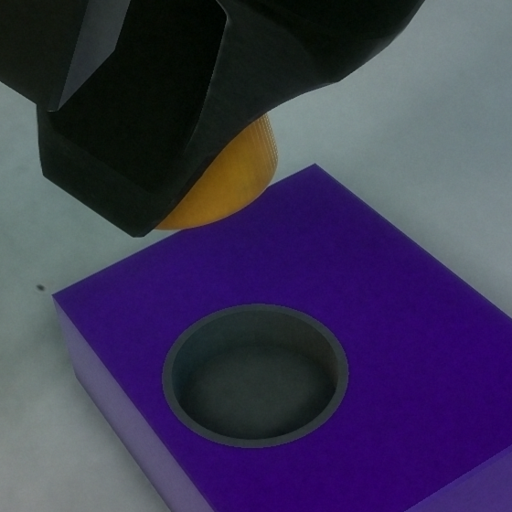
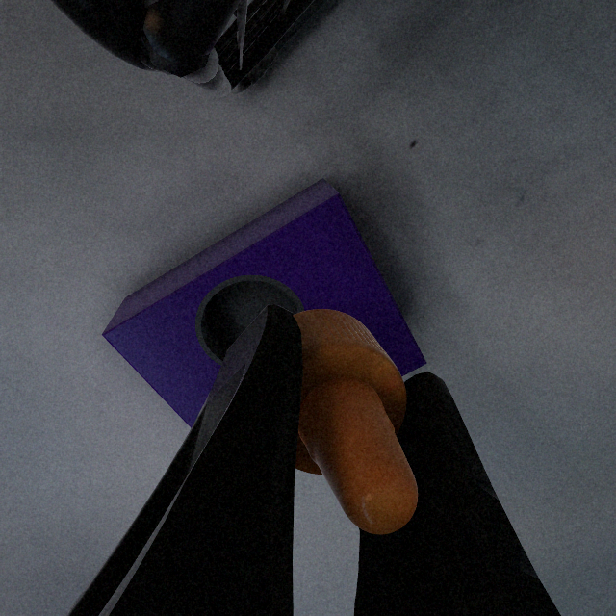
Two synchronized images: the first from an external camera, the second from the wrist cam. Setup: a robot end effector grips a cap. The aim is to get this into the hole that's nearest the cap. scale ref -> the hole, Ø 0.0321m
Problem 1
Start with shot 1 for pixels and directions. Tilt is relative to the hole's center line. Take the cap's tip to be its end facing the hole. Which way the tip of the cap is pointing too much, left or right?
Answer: It points too much to the right.
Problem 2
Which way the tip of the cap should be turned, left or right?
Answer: It should be turned to the left.
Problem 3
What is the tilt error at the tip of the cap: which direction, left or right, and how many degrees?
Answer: Right, 7°
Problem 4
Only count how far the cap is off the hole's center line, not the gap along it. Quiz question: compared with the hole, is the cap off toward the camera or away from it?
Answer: Away from it
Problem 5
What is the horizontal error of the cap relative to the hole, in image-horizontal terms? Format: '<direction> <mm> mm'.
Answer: left 7 mm
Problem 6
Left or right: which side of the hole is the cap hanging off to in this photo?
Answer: left
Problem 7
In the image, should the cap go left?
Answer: No
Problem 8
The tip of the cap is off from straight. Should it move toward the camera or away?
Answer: away
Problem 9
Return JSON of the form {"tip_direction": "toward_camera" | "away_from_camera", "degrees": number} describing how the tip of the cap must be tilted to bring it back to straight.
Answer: {"tip_direction": "away_from_camera", "degrees": 5}
